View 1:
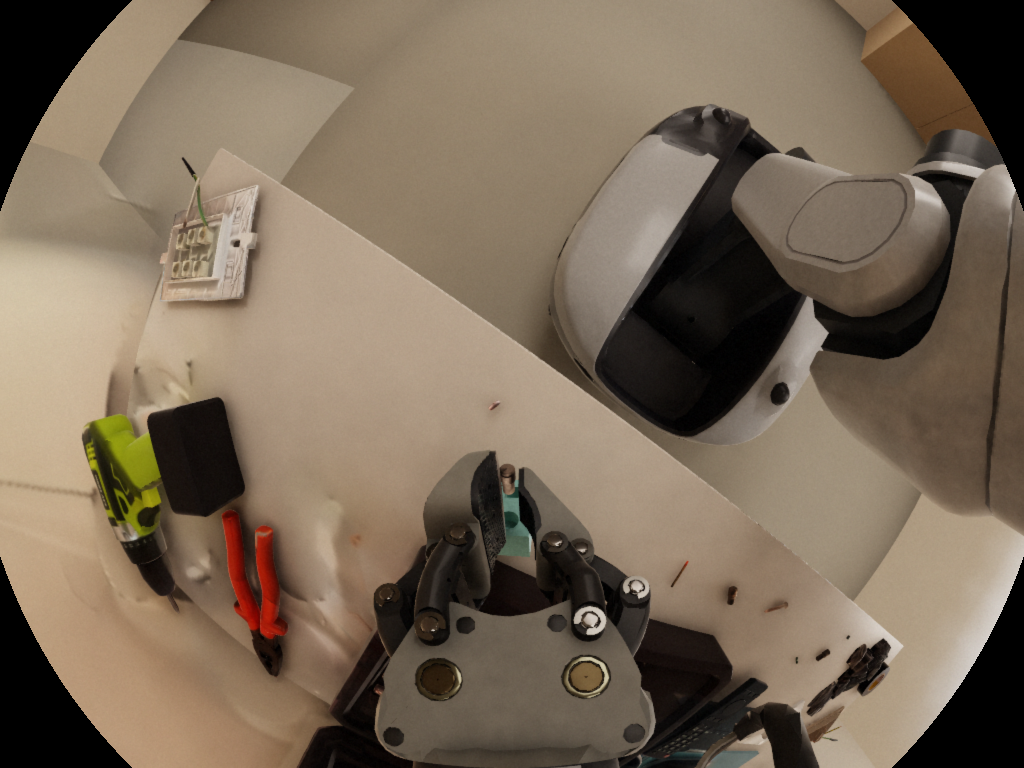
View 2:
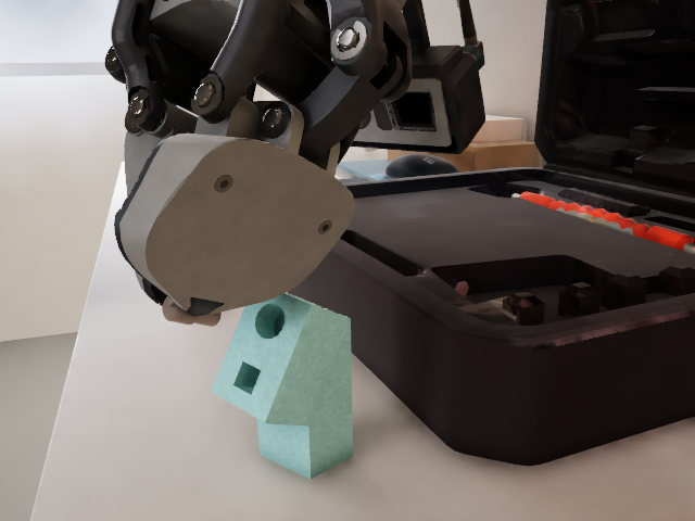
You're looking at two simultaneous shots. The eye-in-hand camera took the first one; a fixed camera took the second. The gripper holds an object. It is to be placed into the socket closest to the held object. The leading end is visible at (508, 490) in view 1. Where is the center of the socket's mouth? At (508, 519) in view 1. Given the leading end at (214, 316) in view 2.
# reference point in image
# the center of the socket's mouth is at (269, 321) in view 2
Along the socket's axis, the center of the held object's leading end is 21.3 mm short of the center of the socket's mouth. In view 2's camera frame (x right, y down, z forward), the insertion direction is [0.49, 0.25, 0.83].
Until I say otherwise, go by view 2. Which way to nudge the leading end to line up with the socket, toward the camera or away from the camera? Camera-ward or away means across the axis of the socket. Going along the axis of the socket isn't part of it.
toward
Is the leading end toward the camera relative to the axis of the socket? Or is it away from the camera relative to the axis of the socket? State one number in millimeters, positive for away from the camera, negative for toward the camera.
1.8
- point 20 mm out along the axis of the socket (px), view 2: (226, 308)
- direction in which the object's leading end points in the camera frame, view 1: [0.05, 0.82, 0.57]
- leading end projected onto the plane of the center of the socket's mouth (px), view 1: (511, 515)
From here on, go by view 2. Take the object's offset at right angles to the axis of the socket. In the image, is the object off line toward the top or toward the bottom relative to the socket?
Toward the bottom
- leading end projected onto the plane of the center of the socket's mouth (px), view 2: (262, 329)
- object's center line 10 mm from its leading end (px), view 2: (188, 310)
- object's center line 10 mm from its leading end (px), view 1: (507, 477)
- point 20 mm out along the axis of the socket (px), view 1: (505, 497)
